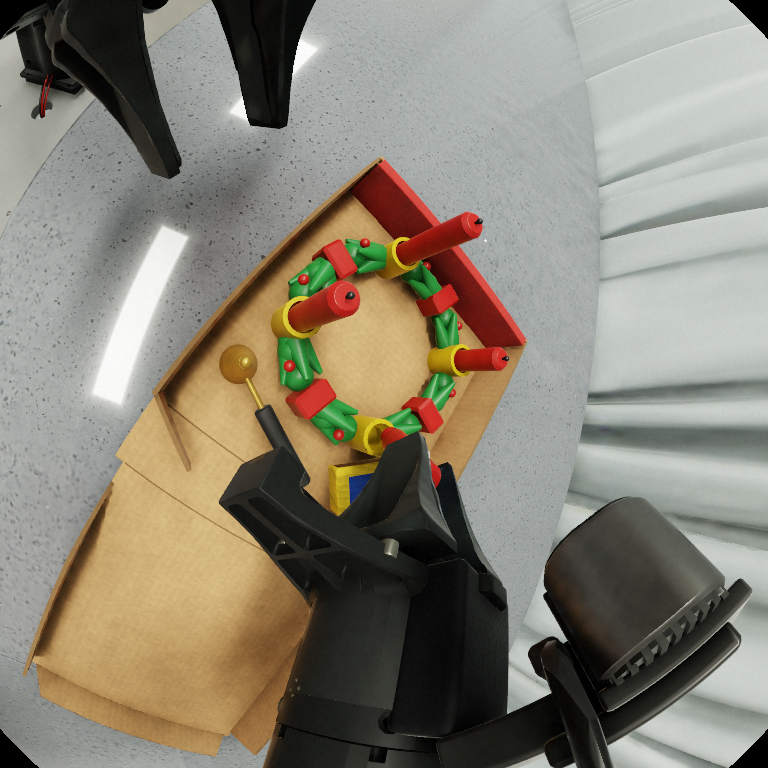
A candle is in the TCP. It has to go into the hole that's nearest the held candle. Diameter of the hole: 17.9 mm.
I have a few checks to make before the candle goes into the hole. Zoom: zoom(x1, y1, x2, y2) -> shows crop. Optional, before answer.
zoom(330, 380, 430, 480)
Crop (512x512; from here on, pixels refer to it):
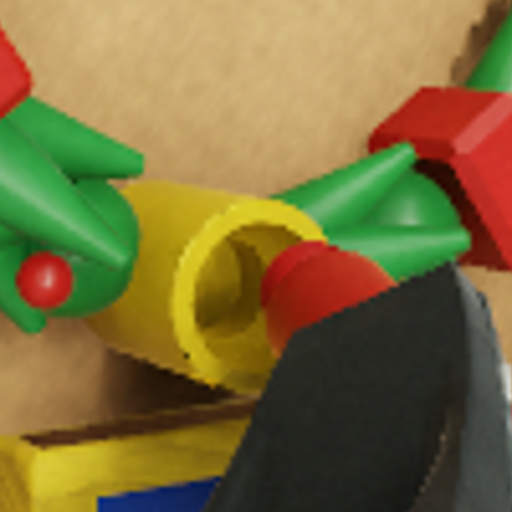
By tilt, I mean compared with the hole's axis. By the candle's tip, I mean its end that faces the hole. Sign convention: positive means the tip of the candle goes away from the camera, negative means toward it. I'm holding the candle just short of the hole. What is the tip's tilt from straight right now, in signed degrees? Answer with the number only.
11
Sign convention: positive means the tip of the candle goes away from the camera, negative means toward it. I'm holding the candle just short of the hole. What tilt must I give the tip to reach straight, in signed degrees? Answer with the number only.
-11
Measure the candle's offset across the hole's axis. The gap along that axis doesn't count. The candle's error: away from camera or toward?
Away from the camera.
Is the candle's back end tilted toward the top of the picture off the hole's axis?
no
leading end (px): [305, 283]
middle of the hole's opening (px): [258, 297]
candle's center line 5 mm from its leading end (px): [317, 299]
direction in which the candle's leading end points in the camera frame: [-0.28, -0.23, 0.93]
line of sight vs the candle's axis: 28°
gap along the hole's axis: 5.3 mm
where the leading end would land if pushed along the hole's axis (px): [281, 278]
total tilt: 20°
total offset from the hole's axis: 3.9 mm
